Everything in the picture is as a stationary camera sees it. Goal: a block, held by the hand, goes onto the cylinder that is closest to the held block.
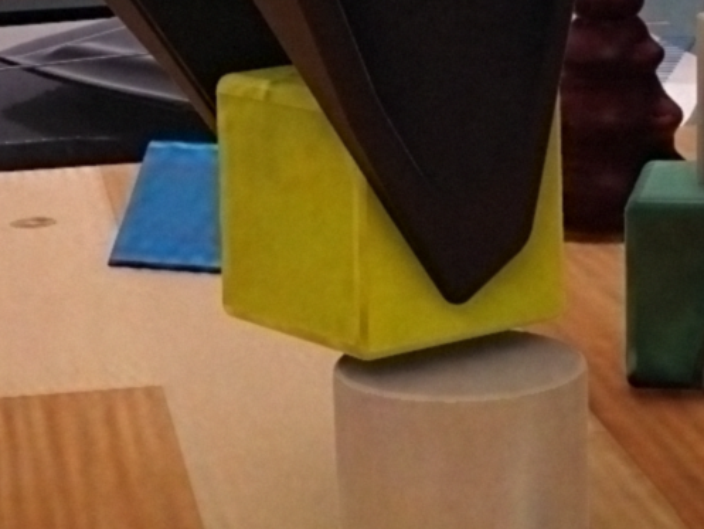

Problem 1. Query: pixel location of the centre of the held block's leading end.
[391, 318]
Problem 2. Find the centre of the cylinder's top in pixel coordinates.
[459, 359]
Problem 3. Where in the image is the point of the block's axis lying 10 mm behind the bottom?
[388, 235]
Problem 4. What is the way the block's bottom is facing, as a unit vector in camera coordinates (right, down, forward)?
[0.05, 0.97, 0.26]
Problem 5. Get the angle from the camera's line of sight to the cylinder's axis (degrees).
74
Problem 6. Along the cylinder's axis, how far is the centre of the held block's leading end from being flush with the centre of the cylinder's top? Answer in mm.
2.2 mm
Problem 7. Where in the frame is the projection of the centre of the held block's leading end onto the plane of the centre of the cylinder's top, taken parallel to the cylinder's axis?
[392, 336]
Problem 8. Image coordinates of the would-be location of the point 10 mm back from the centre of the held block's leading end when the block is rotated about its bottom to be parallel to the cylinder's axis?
[389, 235]
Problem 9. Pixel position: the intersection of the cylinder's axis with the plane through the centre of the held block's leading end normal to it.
[458, 340]
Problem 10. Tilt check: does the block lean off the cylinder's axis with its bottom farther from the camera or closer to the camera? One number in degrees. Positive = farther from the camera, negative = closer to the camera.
-1
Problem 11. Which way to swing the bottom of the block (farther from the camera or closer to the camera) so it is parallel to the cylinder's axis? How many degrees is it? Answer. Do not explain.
1 deg farther
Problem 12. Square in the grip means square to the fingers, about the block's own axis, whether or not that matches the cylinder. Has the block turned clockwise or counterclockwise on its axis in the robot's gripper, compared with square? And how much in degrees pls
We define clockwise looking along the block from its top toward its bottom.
5 deg counterclockwise
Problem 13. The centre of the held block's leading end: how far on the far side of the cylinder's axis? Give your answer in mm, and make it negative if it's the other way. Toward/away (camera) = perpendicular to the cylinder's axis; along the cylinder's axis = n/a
10.2
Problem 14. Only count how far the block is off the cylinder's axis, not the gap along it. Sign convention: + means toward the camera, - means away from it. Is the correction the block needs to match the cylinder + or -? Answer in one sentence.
The correction is +.
